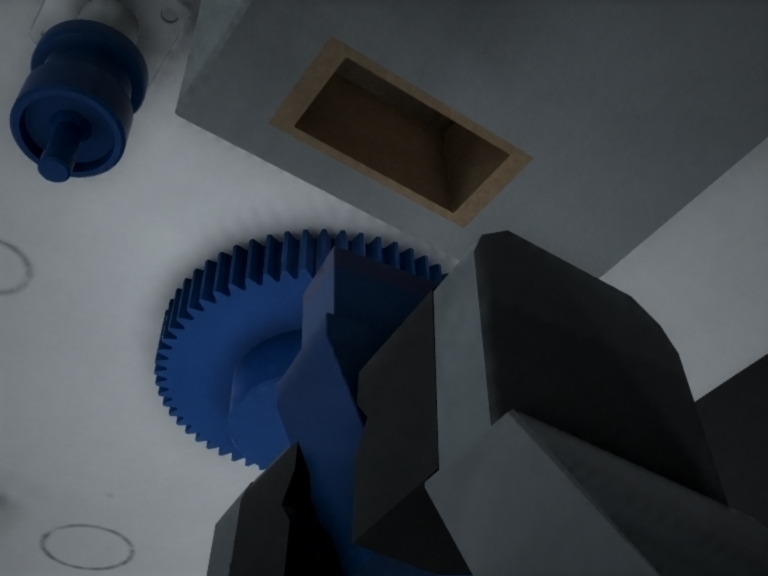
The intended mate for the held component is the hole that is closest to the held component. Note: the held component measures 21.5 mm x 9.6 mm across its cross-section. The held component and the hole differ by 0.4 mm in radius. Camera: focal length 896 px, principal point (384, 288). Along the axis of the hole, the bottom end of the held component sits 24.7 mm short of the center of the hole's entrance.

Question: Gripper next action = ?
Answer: Turn the held component 8° clockwise, as seen from its back end. Then slide it straight in.
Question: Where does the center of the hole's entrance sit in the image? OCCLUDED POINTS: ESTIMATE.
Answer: (403, 140)
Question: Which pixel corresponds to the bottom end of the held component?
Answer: (411, 302)
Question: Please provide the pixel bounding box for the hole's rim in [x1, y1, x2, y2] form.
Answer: [293, 56, 510, 213]
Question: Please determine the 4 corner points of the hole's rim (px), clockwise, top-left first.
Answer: (345, 56), (510, 154), (453, 213), (293, 126)
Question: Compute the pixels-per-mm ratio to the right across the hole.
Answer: 9.0
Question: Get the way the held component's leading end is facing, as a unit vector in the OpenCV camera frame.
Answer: [-0.04, -0.70, 0.71]
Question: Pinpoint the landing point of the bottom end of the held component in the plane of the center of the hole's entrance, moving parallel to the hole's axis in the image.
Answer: (399, 143)
